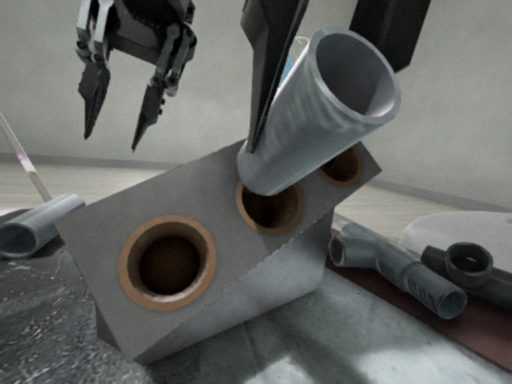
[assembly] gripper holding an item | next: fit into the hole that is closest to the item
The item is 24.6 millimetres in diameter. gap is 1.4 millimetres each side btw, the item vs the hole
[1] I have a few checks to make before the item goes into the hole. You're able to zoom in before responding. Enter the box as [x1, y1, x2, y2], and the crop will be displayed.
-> [130, 0, 420, 290]
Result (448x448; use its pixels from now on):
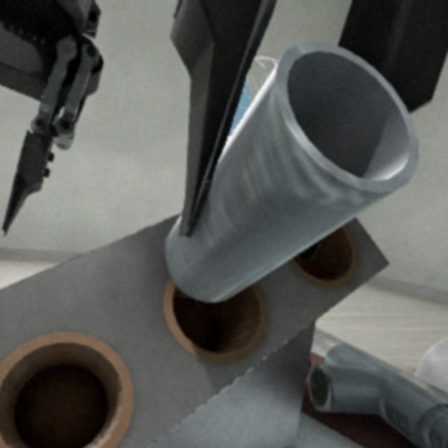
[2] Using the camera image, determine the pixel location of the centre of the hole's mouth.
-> (218, 306)
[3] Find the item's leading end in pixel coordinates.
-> (206, 259)
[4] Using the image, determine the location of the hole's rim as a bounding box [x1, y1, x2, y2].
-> [172, 263, 260, 353]
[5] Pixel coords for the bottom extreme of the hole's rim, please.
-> (219, 353)
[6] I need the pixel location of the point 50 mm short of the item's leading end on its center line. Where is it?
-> (335, 129)
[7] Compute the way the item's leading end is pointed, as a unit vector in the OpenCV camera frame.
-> [-0.35, 0.28, 0.89]
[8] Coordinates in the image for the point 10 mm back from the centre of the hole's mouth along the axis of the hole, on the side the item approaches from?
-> (232, 295)
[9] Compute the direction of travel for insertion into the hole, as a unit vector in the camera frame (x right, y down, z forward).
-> [-0.32, 0.33, 0.89]
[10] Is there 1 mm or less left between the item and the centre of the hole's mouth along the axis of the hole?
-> no
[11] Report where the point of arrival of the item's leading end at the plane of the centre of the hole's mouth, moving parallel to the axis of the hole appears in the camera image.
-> (196, 271)
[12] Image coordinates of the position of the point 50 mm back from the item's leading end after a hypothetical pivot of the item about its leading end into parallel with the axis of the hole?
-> (327, 115)
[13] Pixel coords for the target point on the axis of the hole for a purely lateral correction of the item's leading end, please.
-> (230, 296)
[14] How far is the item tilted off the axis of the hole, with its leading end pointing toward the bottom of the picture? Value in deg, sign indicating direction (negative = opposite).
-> -3
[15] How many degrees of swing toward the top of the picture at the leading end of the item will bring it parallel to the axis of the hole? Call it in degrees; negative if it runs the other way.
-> -3
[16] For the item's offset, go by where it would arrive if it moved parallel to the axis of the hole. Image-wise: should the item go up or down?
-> Down
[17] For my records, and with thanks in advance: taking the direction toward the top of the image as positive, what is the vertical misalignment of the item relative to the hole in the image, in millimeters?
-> +10.0 mm
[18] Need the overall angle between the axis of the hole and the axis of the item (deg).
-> 3 degrees
